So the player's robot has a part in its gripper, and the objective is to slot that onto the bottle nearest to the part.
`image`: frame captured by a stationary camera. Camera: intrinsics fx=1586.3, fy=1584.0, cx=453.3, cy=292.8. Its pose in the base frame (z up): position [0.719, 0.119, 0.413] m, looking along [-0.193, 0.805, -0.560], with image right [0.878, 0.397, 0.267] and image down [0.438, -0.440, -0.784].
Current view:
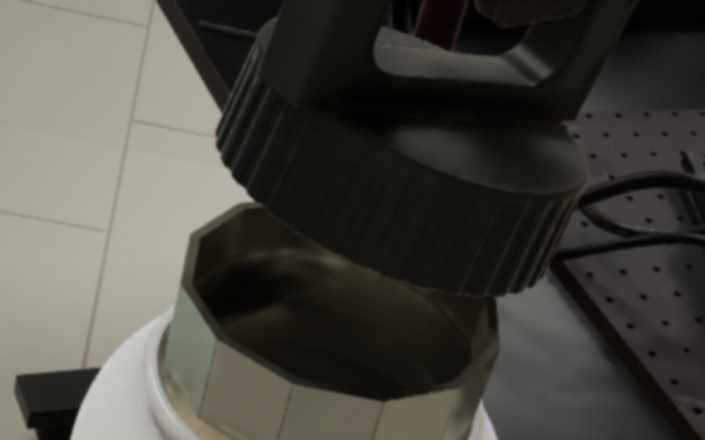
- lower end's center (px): (384, 197)
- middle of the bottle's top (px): (345, 290)
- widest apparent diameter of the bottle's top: 327 px
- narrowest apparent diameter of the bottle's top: 188 px
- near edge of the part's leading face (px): (367, 272)
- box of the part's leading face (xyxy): [213, 105, 544, 300]
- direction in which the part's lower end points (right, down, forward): [-0.40, 0.82, 0.41]
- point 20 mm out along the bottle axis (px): (370, 205)
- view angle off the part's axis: 68°
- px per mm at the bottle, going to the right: 5.3
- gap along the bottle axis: 13.3 mm
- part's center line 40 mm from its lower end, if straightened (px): (438, 14)
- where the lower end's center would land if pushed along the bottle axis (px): (367, 252)
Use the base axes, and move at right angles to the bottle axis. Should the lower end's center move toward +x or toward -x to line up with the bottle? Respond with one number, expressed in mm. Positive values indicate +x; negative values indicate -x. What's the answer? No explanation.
+2.5
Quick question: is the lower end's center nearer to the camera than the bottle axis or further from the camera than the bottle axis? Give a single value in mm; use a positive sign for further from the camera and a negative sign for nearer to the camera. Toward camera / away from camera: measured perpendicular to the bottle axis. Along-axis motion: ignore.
+14.8
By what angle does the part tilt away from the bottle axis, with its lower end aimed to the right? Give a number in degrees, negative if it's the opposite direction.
-7
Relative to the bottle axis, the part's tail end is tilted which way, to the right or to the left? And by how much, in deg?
right, 7°
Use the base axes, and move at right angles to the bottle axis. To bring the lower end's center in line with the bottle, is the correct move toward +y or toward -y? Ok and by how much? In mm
-y, 14.8 mm
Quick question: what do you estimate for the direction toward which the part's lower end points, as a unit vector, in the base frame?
[-0.08, -0.19, -0.98]
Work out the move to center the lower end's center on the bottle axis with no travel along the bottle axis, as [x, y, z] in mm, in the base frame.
[2.5, -14.8, 0.0]
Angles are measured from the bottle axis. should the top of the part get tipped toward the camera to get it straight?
yes
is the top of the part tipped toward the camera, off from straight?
no
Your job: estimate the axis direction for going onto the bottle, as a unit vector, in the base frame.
[0.00, 0.00, -1.00]
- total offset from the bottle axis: 15.0 mm
